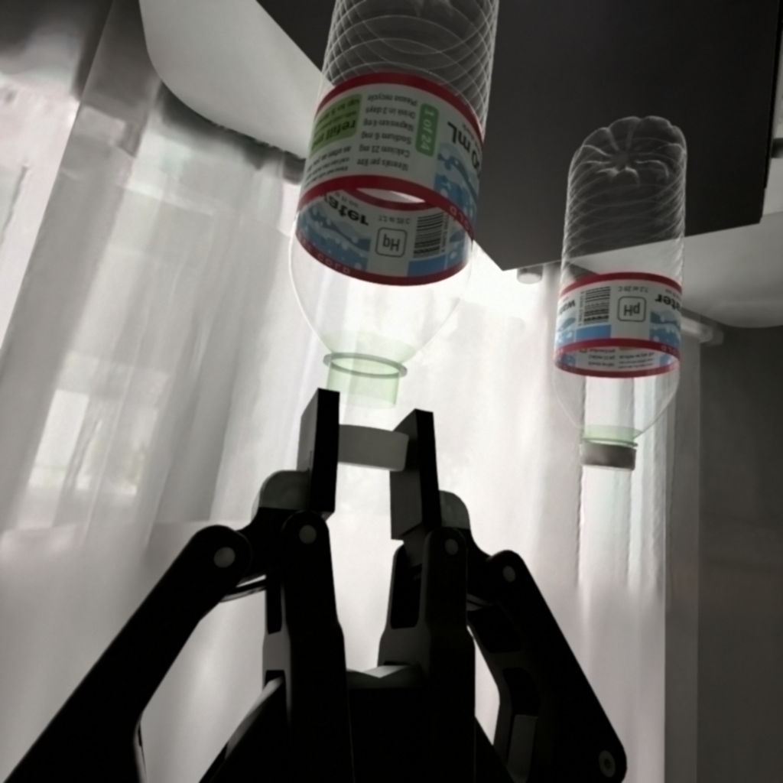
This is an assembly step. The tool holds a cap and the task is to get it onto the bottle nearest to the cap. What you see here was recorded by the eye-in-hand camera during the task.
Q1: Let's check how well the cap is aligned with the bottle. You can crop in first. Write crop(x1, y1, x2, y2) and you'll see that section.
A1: crop(260, 290, 450, 480)
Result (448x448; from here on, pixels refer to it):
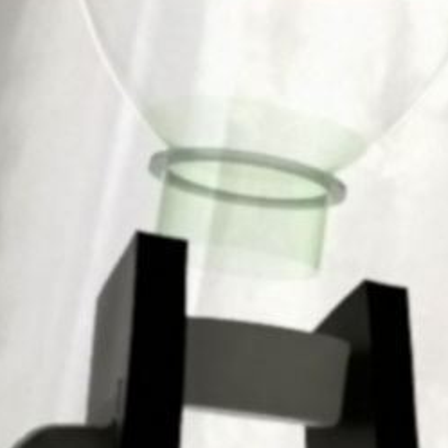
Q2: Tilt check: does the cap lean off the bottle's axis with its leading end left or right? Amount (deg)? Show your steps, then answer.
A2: Leading end at (250, 333)
10 mm back along its center line: (241, 406)
If it were straight, that would be at (240, 405)
The difference has a component of 0.9 px right
At about 7.32 px/mm, that's 0.9 / 7.32 = 0.1 mm
Its back end leans asin(0.1 / 10) = 1° that way, so its leading end points left
So: 1° left
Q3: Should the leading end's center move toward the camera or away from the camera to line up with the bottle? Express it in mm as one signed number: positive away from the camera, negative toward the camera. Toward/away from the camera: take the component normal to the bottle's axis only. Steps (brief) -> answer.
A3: Leading end at (250, 333), bottle at (247, 186)
Gap along the axis ≈ 20.4 mm
Pushed straight on, it lands at (272, 192)
Its miss has a component of 1.2 px away from the camera
Scale that way ≈ 1.62 px/mm
Offset = 1.2 / 1.62 = 0.7 mm
So: -0.7
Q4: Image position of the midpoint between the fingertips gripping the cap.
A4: (252, 287)
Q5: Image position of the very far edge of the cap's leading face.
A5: (248, 343)
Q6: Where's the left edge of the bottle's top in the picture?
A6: (146, 171)
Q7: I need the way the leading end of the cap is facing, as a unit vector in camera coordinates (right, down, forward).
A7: [0.12, -0.97, 0.21]
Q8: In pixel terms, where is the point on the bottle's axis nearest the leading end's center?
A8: (225, 329)
